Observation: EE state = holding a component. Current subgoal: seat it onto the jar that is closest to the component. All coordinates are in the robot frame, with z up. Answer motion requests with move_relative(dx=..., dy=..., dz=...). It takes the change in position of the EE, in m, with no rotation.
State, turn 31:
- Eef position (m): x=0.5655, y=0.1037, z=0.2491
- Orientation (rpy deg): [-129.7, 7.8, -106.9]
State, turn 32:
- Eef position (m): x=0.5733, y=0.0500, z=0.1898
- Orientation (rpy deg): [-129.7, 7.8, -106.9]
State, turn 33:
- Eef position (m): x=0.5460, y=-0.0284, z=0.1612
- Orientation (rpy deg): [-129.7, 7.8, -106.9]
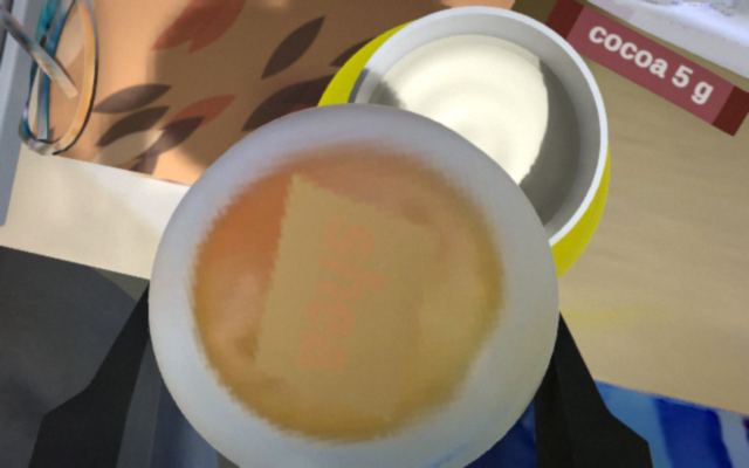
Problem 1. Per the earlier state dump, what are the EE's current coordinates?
x=0.5460, y=-0.0284, z=0.1612
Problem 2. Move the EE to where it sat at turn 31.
move_relative(dx=0.0195, dy=0.1321, dz=0.0879)
